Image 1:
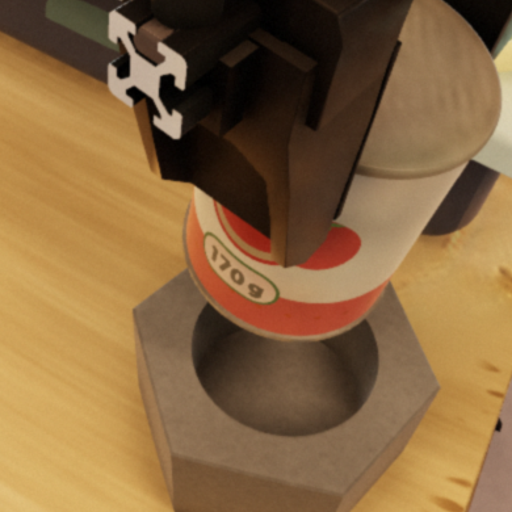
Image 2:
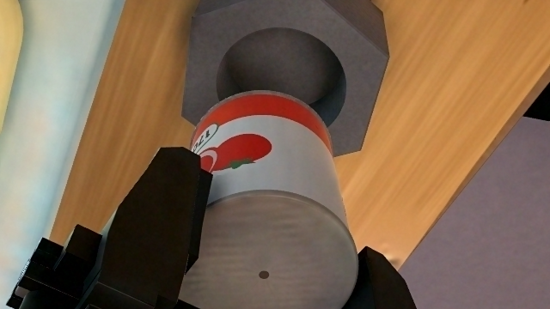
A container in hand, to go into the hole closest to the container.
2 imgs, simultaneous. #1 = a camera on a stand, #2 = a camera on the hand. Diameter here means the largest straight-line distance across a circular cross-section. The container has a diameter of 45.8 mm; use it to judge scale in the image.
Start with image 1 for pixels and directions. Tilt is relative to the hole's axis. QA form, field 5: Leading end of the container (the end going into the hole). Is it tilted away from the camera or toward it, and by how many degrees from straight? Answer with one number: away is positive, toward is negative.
6°
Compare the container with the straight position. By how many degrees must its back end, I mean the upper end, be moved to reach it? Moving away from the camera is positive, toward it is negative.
+6°
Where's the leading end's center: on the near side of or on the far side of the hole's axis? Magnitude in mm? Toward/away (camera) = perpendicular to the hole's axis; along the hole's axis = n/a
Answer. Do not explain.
3 mm to the far side
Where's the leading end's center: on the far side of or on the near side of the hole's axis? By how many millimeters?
3 mm to the far side
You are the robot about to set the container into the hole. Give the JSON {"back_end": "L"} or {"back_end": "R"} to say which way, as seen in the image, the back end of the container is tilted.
{"back_end": "R"}
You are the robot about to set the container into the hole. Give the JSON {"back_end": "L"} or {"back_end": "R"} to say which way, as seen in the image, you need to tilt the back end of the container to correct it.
{"back_end": "L"}
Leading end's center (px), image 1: [288, 244]
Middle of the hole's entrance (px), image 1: [286, 349]
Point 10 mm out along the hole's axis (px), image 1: [291, 328]
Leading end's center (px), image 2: [261, 155]
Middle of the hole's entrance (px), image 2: [280, 88]
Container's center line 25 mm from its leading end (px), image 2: [262, 197]
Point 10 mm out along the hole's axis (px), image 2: [278, 102]
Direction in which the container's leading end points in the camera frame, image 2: [-0.03, -0.49, 0.87]
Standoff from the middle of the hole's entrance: 37 mm
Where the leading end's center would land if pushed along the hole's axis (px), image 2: [270, 98]
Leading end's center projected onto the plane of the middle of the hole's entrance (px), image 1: [269, 335]
